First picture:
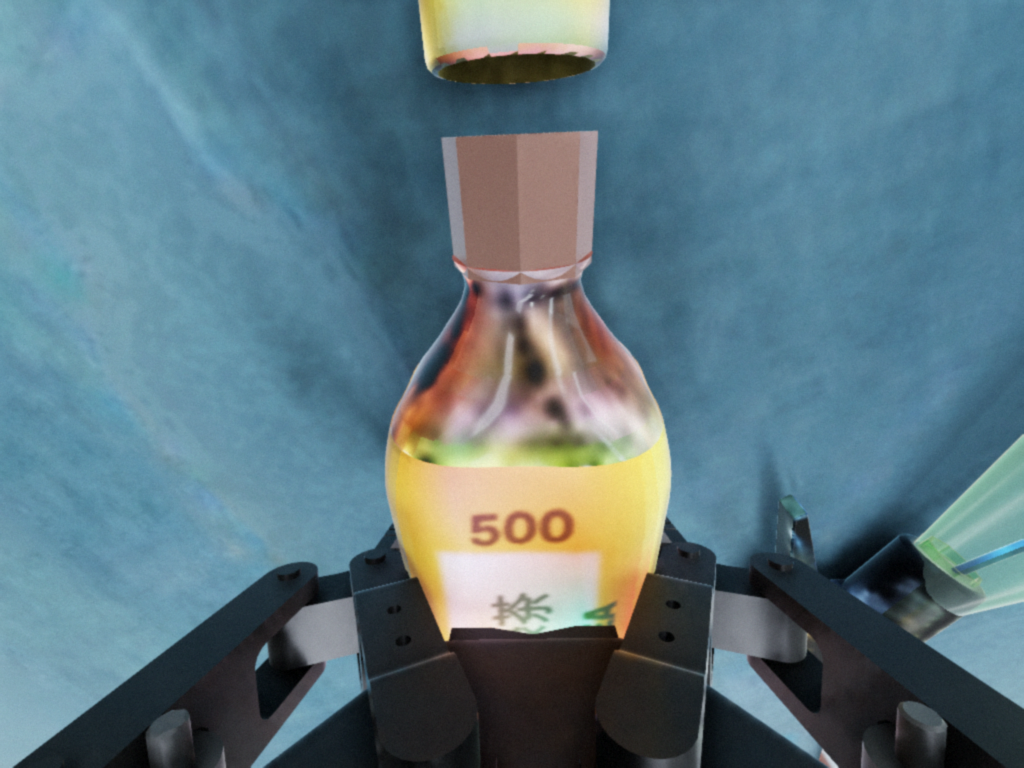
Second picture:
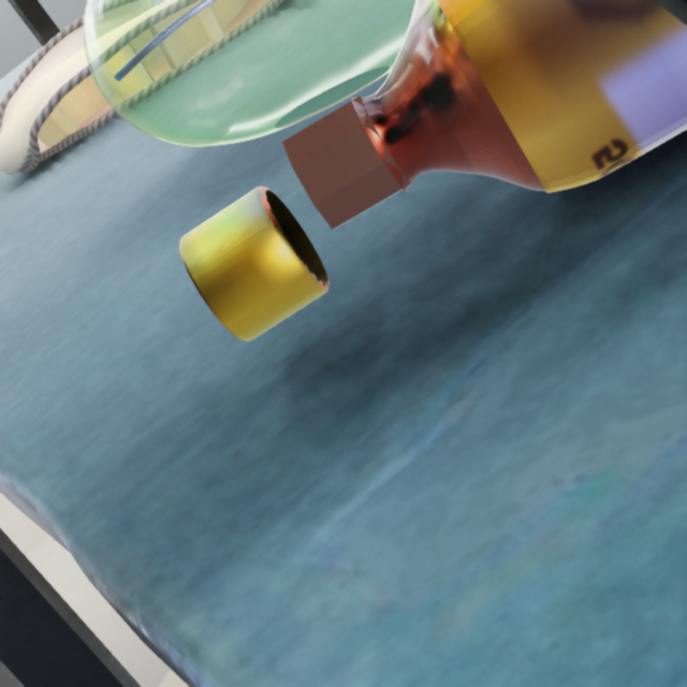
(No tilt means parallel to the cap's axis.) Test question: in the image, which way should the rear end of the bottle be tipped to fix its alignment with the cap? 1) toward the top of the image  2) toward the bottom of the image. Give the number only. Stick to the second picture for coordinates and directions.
1
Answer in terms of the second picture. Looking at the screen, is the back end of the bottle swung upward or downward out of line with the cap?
downward
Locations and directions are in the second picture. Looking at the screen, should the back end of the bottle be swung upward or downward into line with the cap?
upward
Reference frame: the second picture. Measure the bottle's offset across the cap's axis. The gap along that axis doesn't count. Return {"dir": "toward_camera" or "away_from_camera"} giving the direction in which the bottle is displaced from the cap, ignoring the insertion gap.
{"dir": "toward_camera"}
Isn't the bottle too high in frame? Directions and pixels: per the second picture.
Yes
